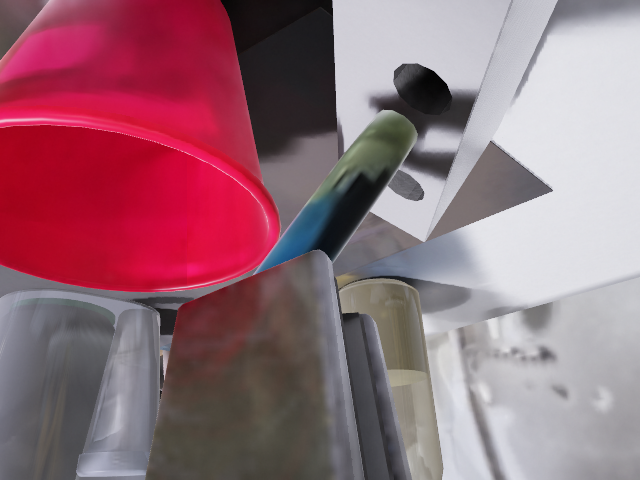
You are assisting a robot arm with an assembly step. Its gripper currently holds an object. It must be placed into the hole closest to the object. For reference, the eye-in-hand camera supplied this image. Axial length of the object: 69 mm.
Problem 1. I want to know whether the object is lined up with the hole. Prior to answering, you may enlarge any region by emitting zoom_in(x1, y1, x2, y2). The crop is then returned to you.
zoom_in(270, 30, 520, 280)
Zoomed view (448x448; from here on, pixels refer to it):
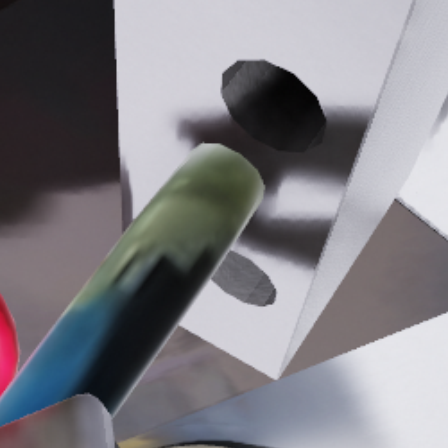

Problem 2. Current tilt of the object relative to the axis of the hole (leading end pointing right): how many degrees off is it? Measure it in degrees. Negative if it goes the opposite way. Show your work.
Leading end at (227, 174)
30 mm back along its center line: (77, 378)
If it were straight, that would be at (76, 379)
The difference has a component of 0.1 px right
At about 9.76 px/mm, that's 0.1 / 9.76 = 0.0 mm
Its tail end leans asin(0.0 / 30) = 0° that way
Answer: 0

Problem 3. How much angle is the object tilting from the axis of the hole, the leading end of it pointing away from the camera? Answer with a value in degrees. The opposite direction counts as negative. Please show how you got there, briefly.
Leading end at (227, 174)
30 mm back along its center line: (77, 378)
If it were straight, that would be at (76, 379)
The difference has a component of 0.7 px towards the camera
At about 2.84 px/mm, that's 0.7 / 2.84 = 0.2 mm
Its tail end leans asin(0.2 / 30) = 0° that way
Answer: 0

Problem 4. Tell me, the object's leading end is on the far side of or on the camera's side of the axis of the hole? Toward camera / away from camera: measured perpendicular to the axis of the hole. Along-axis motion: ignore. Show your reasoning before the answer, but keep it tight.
Leading end at (227, 174), hole at (272, 107)
Gap along the axis ≈ 6.7 mm
Pushed straight in, it lands at (257, 133)
Its miss has a component of 29.7 px away from the camera
Scale that way ≈ 5.69 px/mm
Offset = 29.7 / 5.69 = 5.2 mm
Answer: Far side

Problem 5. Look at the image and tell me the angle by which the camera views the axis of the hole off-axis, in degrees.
52

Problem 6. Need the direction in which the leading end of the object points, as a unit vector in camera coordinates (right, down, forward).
[0.56, -0.77, 0.31]
